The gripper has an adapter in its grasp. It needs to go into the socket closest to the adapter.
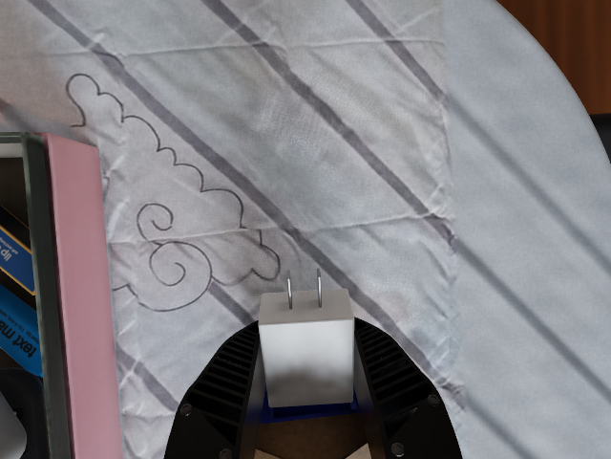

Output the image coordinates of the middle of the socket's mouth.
(311, 396)

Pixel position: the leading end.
(310, 387)

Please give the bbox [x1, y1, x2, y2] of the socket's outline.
[270, 376, 357, 418]

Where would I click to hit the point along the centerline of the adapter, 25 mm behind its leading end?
(307, 346)

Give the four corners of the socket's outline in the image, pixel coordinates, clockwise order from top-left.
(271, 384), (348, 376), (357, 408), (270, 418)

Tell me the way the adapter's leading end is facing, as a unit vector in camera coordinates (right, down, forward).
[0.05, 0.90, 0.44]

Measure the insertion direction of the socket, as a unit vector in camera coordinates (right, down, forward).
[0.06, 0.95, 0.29]

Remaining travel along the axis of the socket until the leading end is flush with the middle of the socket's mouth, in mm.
5 mm

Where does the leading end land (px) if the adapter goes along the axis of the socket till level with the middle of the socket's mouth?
(310, 396)

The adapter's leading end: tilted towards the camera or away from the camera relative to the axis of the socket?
Away

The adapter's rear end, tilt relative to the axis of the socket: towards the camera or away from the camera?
Towards

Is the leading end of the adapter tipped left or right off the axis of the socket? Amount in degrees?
0°

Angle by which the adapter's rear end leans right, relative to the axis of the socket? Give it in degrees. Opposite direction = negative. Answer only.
0

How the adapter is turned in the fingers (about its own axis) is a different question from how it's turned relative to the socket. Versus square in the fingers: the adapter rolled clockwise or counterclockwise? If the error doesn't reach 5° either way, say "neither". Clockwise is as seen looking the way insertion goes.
neither

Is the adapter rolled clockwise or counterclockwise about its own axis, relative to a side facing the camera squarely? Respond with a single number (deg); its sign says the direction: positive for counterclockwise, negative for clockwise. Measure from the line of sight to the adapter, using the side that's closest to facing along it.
0

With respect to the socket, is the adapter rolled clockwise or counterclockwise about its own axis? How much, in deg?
3° clockwise

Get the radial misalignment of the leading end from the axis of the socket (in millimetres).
1

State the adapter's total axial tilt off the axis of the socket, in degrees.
9
